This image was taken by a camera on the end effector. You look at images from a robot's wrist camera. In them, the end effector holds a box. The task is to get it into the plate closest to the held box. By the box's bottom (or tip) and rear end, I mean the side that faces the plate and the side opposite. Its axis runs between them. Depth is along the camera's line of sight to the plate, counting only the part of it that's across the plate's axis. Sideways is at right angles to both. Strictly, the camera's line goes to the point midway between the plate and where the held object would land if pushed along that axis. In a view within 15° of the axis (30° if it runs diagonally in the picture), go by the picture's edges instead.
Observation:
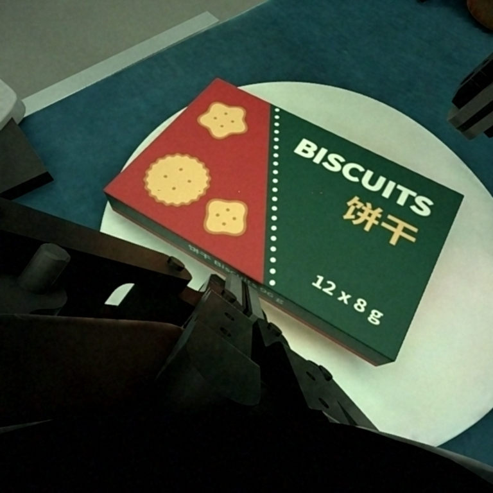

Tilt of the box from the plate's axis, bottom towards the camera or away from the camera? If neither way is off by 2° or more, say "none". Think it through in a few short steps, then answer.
If it were straight, the box would be seen about 33° from end-on
It's seen about 34° from end-on
Its rear end leans 34 - 33 = 1° away from the camera, so its bottom points towards the camera
So: none
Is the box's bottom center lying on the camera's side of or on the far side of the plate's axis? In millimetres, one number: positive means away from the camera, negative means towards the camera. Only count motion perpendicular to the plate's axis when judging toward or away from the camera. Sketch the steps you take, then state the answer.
Bottom at [286, 211], plate at [321, 233]
Gap along the axis ≈ 2.8 mm
Pushed straight in, it lands at [285, 214]
Its miss has a component of 1.2 px away from the camera
Scale that way ≈ 1.67 px/mm
Offset = 1.2 / 1.67 = 0.7 mm
So: +0.7
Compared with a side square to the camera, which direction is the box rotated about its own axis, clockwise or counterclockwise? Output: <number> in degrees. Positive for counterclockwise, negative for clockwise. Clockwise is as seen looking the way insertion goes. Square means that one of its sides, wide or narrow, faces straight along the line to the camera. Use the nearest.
-10
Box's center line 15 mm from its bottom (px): [292, 195]
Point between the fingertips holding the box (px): [228, 304]
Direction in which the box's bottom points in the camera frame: [-0.09, 0.43, 0.90]
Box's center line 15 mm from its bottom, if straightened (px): [292, 195]
